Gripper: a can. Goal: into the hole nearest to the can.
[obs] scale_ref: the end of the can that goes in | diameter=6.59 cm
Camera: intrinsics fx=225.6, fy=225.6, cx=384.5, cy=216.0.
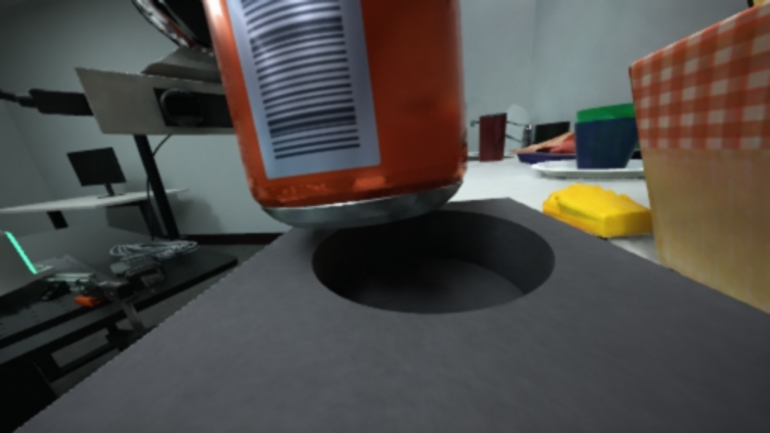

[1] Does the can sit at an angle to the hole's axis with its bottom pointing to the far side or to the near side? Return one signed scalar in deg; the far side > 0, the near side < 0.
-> -4
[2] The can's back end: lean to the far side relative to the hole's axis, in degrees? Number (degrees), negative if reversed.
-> 4
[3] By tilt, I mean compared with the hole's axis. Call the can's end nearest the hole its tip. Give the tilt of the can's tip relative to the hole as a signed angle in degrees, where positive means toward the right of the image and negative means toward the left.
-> +2°
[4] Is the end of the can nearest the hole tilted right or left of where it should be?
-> right
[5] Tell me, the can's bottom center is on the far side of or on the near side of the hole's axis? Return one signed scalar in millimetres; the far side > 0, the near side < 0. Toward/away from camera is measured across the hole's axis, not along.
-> 7.7
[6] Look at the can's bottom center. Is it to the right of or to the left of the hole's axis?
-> Left
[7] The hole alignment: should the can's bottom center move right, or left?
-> Right
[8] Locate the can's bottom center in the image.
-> [368, 208]
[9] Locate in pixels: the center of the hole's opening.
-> [422, 238]
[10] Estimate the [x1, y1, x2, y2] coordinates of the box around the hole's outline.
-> [312, 210, 555, 313]
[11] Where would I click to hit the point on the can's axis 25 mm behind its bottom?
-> [357, 130]
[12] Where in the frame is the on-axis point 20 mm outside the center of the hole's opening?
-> [419, 175]
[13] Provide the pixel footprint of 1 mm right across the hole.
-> 3.2
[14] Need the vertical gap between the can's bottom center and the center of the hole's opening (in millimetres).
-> 9.6 mm
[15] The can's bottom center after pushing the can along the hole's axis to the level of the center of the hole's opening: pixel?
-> [371, 234]
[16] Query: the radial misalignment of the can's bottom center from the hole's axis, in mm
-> 18.6 mm
